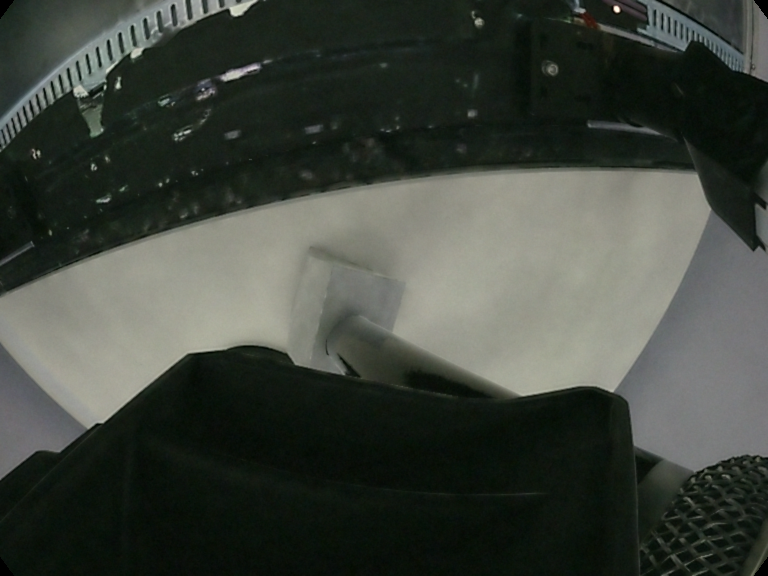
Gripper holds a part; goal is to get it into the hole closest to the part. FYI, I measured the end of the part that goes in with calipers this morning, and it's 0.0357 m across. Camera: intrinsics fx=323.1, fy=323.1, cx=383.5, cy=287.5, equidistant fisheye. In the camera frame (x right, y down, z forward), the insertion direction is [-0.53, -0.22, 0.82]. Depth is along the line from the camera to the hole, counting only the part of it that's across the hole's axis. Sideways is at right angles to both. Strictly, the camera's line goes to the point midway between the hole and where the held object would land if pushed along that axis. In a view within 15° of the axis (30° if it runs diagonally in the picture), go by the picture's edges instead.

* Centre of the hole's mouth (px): (352, 342)
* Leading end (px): (352, 342)
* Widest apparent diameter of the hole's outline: 58 px
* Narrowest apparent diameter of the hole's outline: 48 px
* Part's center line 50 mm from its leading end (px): (378, 363)
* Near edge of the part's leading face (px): (332, 326)
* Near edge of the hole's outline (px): (332, 327)
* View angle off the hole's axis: 34.8°
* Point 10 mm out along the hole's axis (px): (359, 348)
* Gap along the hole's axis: 5.8 mm
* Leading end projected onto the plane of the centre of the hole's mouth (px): (348, 339)
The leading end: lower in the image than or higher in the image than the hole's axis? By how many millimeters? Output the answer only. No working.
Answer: Higher, 0.4 mm
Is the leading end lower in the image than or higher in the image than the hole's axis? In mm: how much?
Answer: Higher, 0.4 mm
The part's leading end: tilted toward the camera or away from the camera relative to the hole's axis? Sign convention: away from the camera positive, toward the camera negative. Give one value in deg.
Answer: 14.5
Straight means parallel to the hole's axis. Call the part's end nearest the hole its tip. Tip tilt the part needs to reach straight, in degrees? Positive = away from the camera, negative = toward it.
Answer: -14.5°
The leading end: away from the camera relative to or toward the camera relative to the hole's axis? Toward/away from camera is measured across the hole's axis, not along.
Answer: Toward
